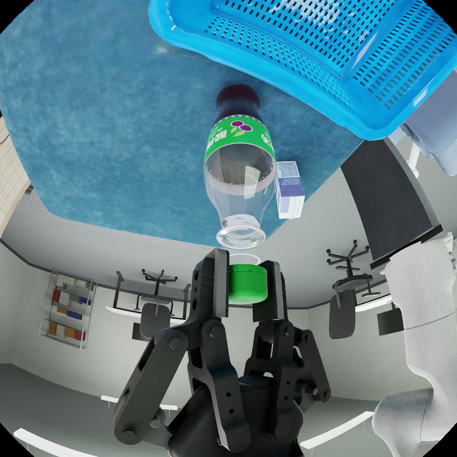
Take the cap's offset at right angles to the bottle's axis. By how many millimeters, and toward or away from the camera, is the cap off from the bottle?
2.8 mm toward the camera.
